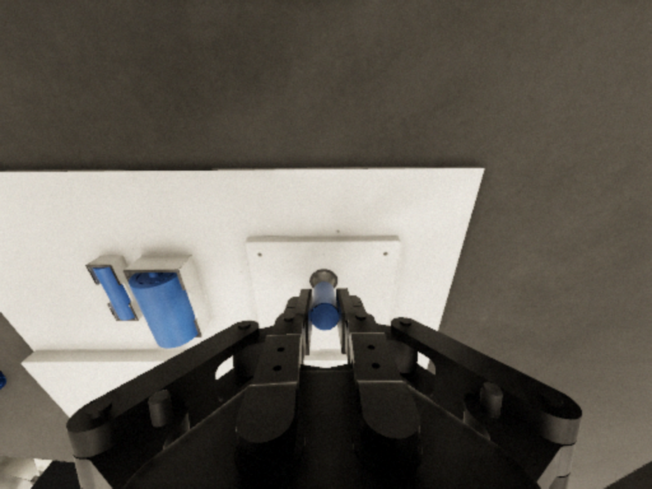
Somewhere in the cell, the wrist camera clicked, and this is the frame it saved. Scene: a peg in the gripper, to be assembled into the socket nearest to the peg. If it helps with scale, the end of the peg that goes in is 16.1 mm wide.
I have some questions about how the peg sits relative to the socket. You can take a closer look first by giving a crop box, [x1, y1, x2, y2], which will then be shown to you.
[260, 250, 390, 380]
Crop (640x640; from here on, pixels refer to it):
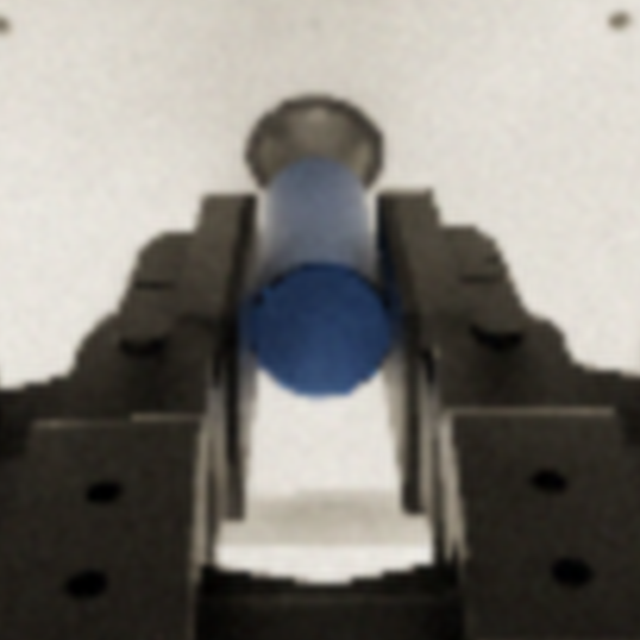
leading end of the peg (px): (316, 206)
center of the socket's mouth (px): (315, 154)
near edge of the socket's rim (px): (315, 109)
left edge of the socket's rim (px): (260, 154)
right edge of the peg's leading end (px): (368, 206)
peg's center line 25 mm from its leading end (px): (317, 259)
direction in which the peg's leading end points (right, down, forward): [-0.01, -0.09, 1.00]
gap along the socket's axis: 5 mm
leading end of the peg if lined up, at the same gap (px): (314, 176)
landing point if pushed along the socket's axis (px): (316, 183)
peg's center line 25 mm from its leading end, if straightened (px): (315, 325)
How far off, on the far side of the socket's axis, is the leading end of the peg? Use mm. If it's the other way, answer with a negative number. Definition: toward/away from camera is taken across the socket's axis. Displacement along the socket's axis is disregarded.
6
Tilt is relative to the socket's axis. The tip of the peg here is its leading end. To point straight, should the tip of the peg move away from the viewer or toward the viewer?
toward
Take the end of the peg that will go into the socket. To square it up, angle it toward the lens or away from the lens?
Toward the lens
